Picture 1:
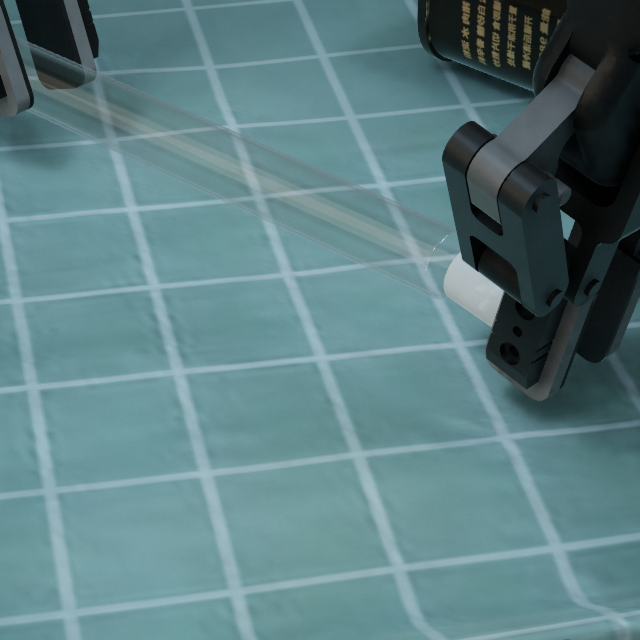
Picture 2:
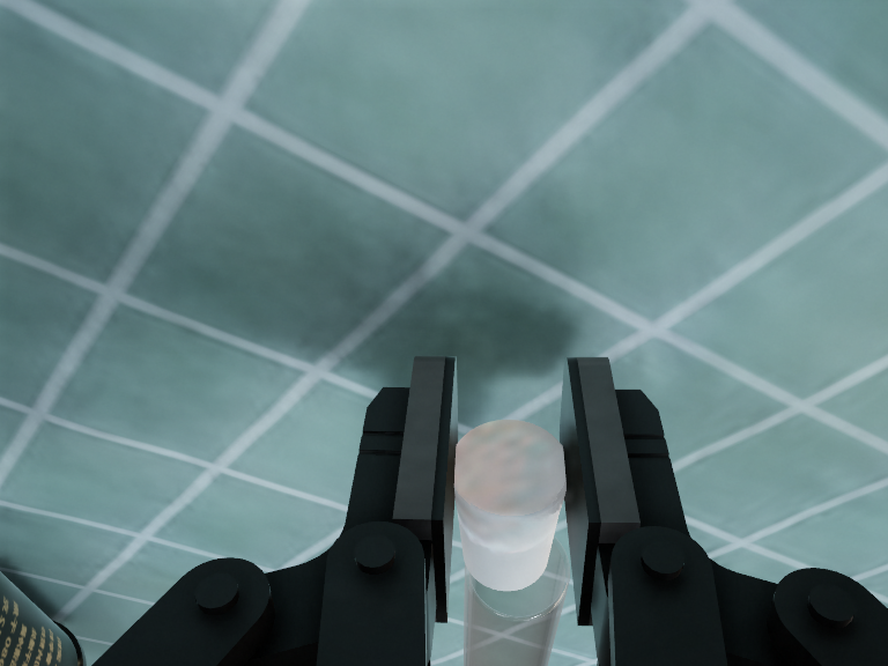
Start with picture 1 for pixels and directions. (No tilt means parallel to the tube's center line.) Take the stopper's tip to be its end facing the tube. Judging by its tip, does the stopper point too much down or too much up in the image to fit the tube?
up
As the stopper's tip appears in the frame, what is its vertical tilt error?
Tip tilted up
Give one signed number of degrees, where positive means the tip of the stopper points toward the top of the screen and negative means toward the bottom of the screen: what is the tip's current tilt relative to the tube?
6
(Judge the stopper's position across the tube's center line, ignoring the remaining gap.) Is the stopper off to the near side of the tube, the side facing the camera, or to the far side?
far
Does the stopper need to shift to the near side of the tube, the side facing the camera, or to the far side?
near
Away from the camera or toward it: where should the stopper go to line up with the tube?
Toward it
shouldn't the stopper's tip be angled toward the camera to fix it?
no
